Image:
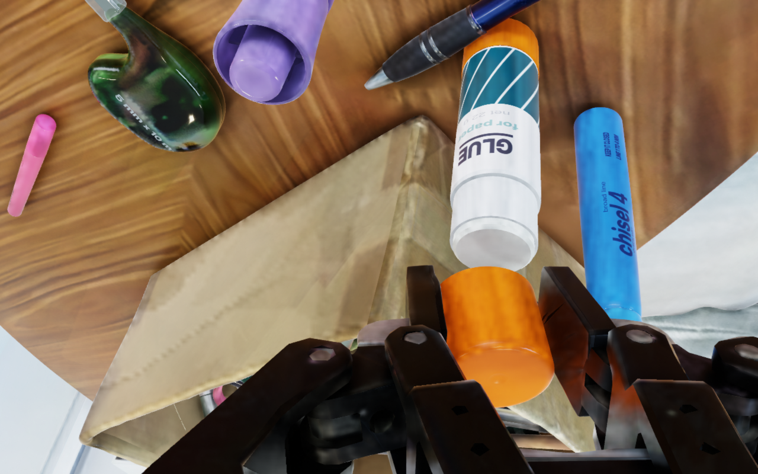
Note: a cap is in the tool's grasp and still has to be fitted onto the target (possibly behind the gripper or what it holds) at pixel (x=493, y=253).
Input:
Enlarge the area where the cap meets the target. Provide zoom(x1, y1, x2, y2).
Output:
zoom(360, 160, 630, 430)
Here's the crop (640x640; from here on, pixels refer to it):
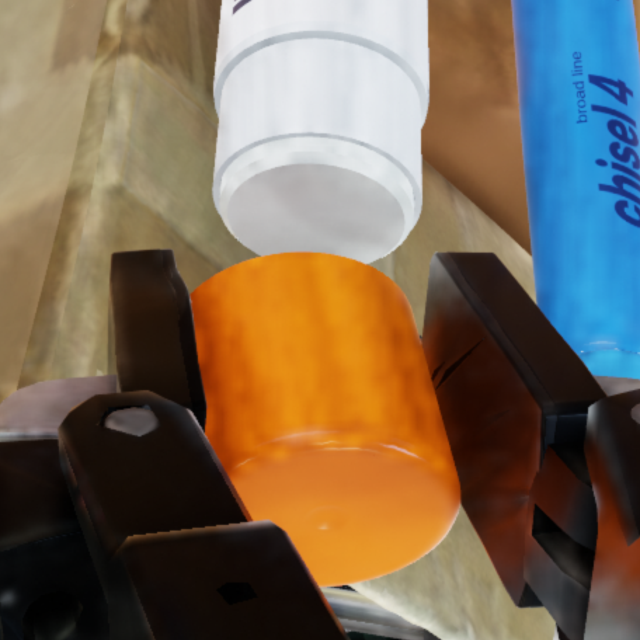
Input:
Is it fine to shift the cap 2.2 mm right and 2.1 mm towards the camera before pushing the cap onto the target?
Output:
Not yet. Tilt the cap's tail end 10 degrees left and 8 degrees away from the camera, pivoting on its leading end. Then make that move, and push it straight on.
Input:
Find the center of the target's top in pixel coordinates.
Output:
(316, 220)
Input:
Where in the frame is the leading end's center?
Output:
(290, 333)
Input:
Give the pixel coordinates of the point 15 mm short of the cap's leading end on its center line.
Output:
(308, 439)
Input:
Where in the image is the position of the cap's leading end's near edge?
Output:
(292, 248)
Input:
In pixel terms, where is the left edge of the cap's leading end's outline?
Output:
(168, 340)
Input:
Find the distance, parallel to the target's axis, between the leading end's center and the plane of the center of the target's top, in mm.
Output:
15.0 mm
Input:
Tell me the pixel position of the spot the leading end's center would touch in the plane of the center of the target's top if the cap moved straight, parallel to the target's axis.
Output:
(297, 229)
